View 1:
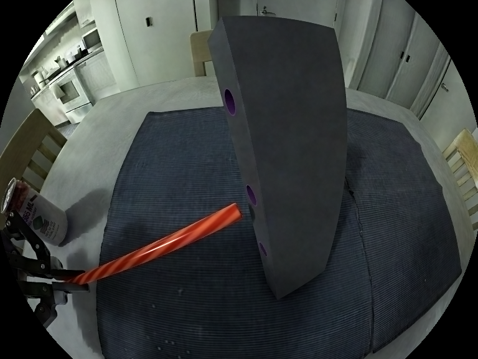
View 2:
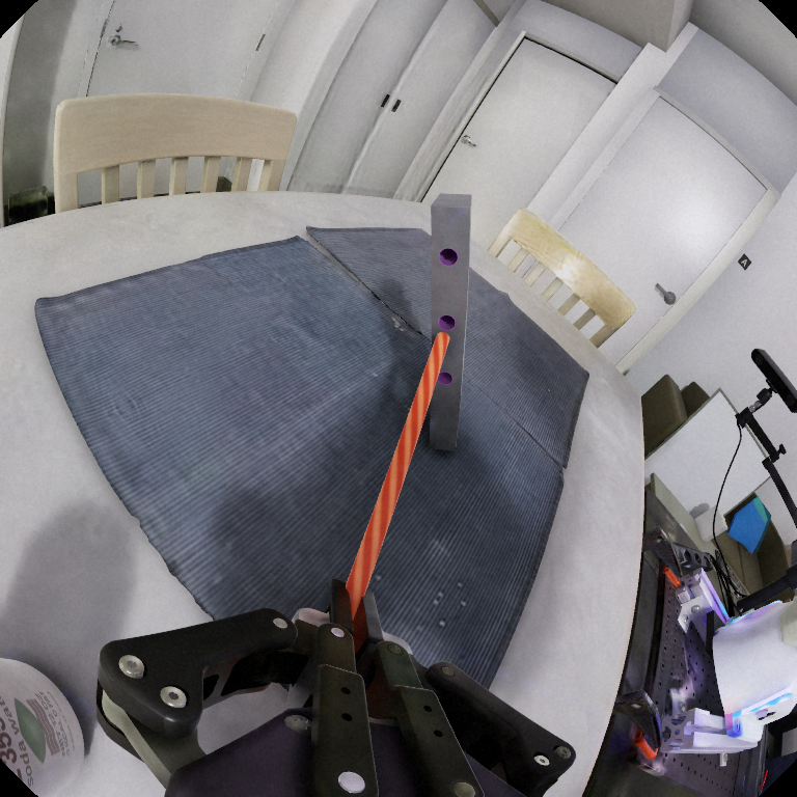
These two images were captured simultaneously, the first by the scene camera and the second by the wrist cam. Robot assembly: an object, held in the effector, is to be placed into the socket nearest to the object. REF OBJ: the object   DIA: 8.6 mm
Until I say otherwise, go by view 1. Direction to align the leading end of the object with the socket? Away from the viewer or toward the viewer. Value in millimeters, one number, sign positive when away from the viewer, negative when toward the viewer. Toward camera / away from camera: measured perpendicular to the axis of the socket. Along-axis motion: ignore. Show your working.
View 1: leading end at [239, 210], socket at [251, 195]
View 2: leading end at [443, 337], socket at [446, 322]
Let g be the gap along the axis, d the offset away from view 1's camera, and s the offset downward in view 1
s ≈ 4.3 mm
In view 1 it looks 8.4 mm out along the axis: 0.97 g + 0.25 d - 0.01 s = 8.4
In view 2 it looks -0.6 mm across the axis (right is positive): -0.7 d + 0.71 s = -0.6
Solving: g = 7.4 mm, d = 5.2 mm
So: -5.2
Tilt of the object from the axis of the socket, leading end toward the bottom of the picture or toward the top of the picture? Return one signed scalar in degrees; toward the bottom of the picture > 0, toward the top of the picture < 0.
-4
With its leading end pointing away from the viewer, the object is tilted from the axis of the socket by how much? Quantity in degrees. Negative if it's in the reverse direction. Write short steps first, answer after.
If it were straight, the object would be seen about 81° from end-on
It's seen about 93° from end-on
Its tail end leans 93 - 81 = 12° away from the viewer, so its leading end points toward the viewer
So: -12
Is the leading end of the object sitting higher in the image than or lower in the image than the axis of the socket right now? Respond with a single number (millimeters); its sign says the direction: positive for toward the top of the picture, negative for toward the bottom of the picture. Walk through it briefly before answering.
Leading end at [239, 210], socket at [251, 195]
Gap along the axis ≈ 7.4 mm
Pushed straight in, it lands at [252, 204]
Its miss has a component of 8.7 px toward the bottom of the picture
Scale that way ≈ 2.02 px/mm
Offset = 8.7 / 2.02 = 4.3 mm
So: -4.3
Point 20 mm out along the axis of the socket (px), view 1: [212, 211]
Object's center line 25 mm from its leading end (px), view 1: [196, 231]
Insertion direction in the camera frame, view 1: [0.91, -0.35, 0.22]
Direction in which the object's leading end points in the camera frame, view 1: [0.89, -0.46, 0.02]
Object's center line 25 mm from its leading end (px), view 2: [434, 364]
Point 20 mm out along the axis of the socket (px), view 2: [443, 338]
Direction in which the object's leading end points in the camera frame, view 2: [0.29, -0.74, 0.60]
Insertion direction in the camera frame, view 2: [0.19, -0.62, 0.76]
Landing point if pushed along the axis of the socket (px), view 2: [444, 331]
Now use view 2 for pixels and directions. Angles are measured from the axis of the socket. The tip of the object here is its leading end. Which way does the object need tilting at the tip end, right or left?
Left
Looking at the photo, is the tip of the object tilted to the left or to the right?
To the right.
